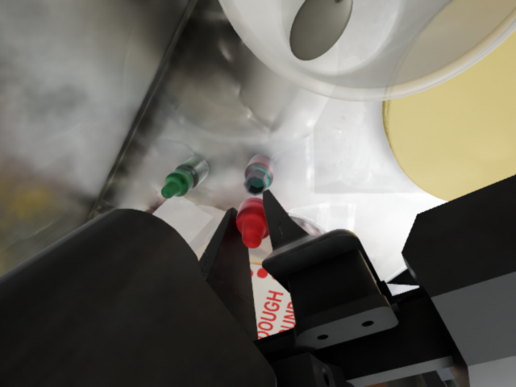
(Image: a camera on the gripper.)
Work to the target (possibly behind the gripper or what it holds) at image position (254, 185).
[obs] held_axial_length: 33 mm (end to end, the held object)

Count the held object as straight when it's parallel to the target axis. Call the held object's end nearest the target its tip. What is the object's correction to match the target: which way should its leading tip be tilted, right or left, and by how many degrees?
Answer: Right, 2 degrees
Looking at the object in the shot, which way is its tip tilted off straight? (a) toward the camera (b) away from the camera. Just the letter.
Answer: b
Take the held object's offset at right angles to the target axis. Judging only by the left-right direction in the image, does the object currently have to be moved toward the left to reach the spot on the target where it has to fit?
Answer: Yes
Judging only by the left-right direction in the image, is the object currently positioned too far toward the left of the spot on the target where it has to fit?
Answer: No
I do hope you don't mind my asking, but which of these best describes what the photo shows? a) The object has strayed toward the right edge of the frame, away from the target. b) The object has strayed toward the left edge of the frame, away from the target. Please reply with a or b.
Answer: a
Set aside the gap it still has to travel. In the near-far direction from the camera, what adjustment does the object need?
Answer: Move it nearer the camera.
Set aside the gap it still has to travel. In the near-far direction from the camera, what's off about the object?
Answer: It's too far from the camera.
